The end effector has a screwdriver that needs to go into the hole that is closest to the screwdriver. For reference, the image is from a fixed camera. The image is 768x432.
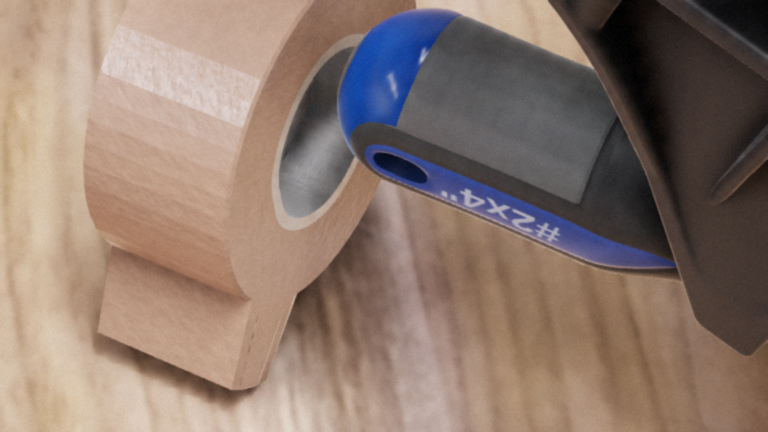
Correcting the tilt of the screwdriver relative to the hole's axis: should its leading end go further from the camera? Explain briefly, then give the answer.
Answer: Leading end at (351, 67)
50 mm back along its center line: (596, 169)
If it were straight, that would be at (590, 158)
The difference has a component of 12.0 px further from the camera
At about 1.74 px/mm, that's 12.0 / 1.74 = 6.9 mm
Its rear end leans asin(6.9 / 50) = 8° that way, so its leading end points nearer to the camera
Final answer: Yes
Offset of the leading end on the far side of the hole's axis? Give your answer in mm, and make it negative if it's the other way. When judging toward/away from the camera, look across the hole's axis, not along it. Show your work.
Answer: Leading end at (351, 67), hole at (326, 132)
Gap along the axis ≈ 5.3 mm
Pushed straight in, it lands at (327, 58)
Its miss has a component of 26.4 px nearer to the camera
Scale that way ≈ 2.11 px/mm
Offset = 26.4 / 2.11 = 12.5 mm
Final answer: -12.5
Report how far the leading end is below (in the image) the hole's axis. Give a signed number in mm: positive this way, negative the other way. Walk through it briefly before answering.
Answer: Leading end at (351, 67), hole at (326, 132)
Gap along the axis ≈ 5.3 mm
Pushed straight in, it lands at (327, 58)
Its miss has a component of 69.0 px toward the top of the picture
Scale that way ≈ 5.32 px/mm
Offset = 69.0 / 5.32 = 13.0 mm
Final answer: -13.0
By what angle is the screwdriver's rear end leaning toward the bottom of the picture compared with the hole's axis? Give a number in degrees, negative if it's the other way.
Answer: 1
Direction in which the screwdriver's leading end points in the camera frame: [-0.89, -0.38, 0.23]
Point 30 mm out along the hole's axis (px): (464, 186)
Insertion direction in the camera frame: [-0.86, -0.34, 0.37]
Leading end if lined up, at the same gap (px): (350, 141)
